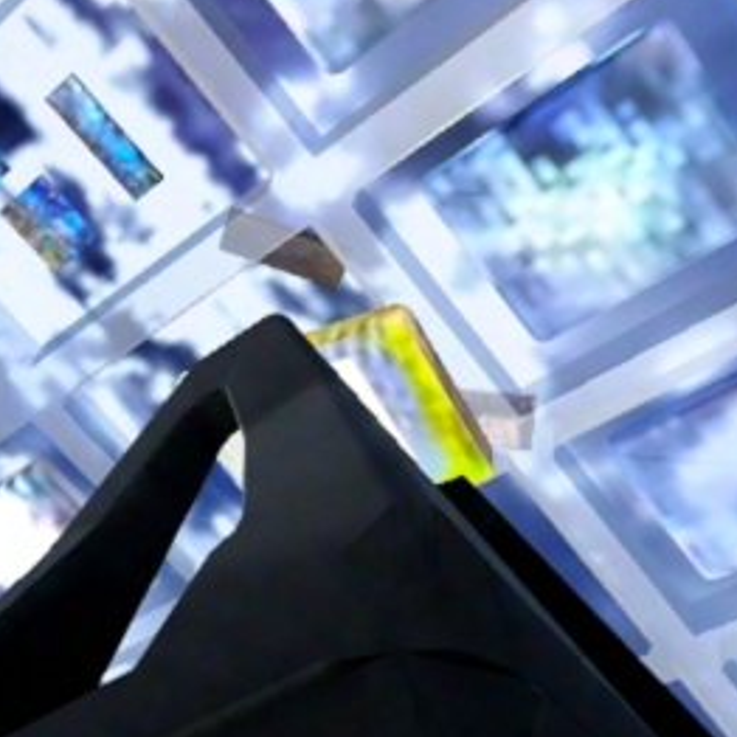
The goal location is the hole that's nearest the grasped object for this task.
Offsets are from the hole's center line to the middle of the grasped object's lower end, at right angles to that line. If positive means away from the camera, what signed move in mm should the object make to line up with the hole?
+8.3 mm
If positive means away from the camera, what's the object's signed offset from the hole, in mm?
-8.3 mm
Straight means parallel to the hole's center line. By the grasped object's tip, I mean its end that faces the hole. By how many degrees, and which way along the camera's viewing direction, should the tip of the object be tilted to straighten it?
11° away from the camera
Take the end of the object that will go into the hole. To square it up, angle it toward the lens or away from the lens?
Away from the lens
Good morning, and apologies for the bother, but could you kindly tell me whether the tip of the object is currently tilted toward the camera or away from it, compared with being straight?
Toward
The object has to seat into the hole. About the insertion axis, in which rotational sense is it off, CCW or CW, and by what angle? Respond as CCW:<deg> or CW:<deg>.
CW:11
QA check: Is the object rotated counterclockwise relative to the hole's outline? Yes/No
No
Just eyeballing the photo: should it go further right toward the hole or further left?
It should go further left.
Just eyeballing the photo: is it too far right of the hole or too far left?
It's too far right.
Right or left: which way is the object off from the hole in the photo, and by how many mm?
Right, 8.9 mm
